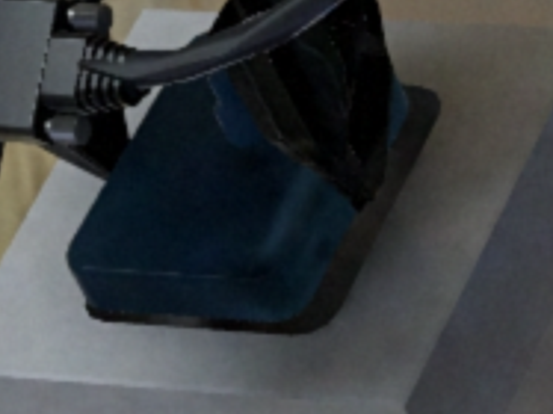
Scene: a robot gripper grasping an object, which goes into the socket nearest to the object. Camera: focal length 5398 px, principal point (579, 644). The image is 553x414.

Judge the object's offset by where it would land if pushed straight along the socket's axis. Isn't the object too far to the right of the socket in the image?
No

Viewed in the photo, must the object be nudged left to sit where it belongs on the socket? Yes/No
No

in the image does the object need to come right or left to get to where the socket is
right
